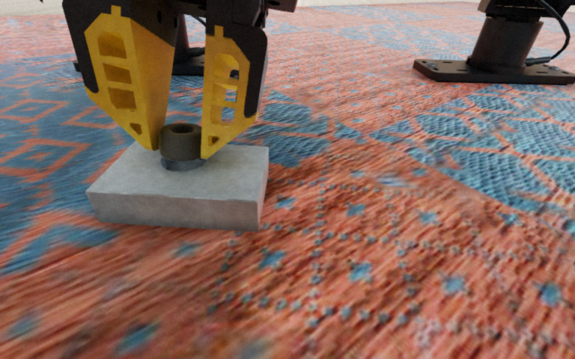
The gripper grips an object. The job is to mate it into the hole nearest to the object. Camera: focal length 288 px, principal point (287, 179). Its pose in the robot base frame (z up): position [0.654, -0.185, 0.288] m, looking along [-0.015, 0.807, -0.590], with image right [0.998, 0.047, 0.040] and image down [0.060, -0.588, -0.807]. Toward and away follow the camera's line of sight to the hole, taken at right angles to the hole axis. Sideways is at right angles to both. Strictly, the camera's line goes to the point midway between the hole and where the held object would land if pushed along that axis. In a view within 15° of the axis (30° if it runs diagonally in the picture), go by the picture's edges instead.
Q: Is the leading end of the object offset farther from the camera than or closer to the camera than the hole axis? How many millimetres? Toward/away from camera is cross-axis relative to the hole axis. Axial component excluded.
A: 0 mm
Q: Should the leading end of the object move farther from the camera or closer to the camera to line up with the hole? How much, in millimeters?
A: 0 mm
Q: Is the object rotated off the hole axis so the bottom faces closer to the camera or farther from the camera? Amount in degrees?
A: closer, 6°
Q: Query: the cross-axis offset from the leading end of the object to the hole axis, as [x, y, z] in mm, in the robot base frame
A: [-0.2, -0.3, 0.0]
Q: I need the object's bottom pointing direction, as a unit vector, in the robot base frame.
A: [-0.05, -0.13, -0.99]
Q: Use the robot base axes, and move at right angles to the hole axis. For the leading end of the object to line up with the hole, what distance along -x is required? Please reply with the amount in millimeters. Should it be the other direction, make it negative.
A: 0
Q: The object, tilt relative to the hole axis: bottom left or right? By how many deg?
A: left, 6°
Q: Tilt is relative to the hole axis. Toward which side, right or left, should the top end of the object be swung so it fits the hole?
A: left
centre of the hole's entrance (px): (184, 158)
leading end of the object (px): (184, 152)
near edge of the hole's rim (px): (187, 171)
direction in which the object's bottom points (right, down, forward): [-0.10, 0.87, 0.48]
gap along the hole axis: 4 mm
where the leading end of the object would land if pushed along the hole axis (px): (185, 158)
